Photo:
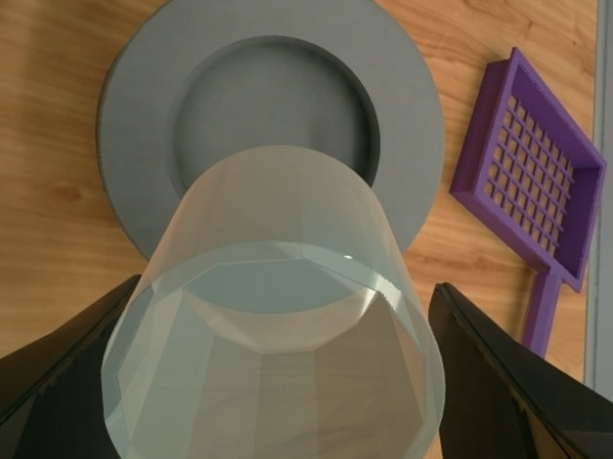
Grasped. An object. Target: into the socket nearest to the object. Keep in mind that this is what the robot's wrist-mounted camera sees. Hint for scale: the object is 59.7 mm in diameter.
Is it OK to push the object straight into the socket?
No. Tilt the object's back end 11° up in the image, pivoting on its leading end. Move the object 2 mm left and 28 mm up in the image. Then guide it straight in.
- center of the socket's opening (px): (273,145)
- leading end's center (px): (280,252)
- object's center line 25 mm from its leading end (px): (278,294)
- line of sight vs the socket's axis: 2°
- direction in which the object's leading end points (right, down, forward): [-0.02, -0.31, 0.95]
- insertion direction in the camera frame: [-0.04, -0.12, 0.99]
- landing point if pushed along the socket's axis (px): (280,238)
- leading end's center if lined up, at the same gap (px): (272,148)
